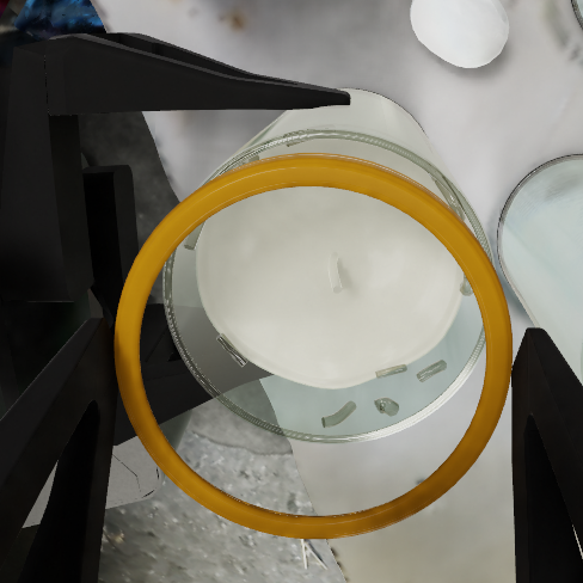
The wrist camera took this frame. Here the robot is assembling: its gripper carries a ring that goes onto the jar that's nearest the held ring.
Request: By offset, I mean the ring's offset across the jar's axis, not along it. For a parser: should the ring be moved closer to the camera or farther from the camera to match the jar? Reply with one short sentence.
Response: It should be moved closer to the camera.
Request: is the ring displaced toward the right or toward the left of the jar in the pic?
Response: toward the left
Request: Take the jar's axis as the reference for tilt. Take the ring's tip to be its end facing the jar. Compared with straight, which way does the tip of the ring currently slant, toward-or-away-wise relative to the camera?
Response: Away from the camera
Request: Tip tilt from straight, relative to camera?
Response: 7.2° away from the camera.
